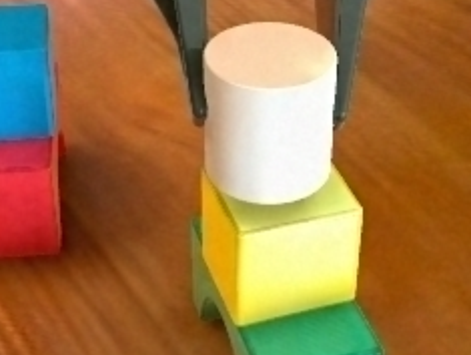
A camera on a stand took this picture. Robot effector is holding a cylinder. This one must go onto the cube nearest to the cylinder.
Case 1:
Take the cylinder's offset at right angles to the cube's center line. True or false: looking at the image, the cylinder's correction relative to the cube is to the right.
True
